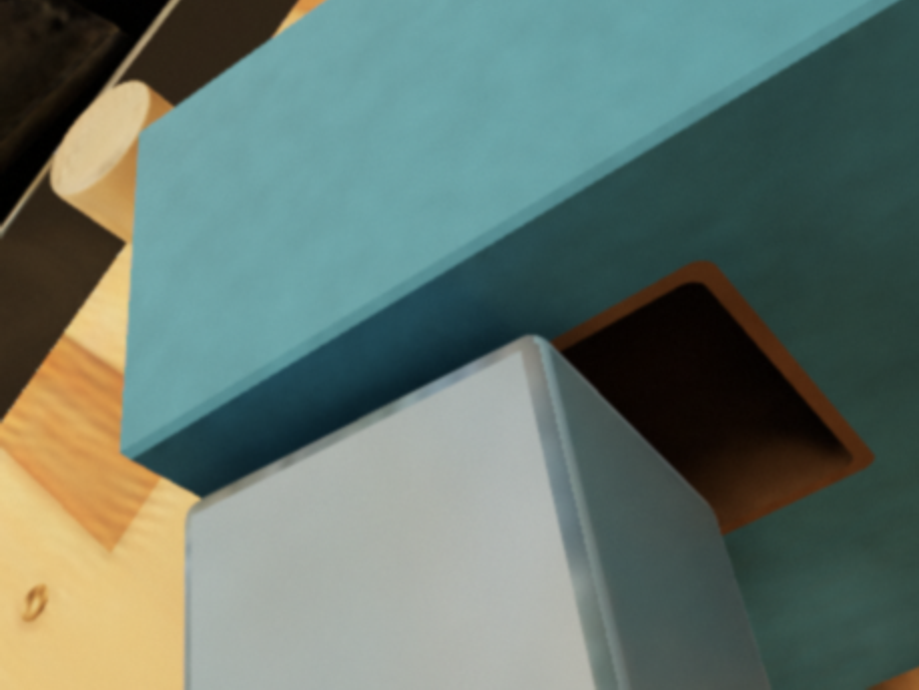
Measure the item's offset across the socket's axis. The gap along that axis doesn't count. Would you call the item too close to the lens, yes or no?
Yes
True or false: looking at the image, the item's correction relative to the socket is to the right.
True
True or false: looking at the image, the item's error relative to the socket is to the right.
False
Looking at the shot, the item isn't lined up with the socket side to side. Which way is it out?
Left
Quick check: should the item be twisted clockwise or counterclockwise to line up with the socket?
counterclockwise
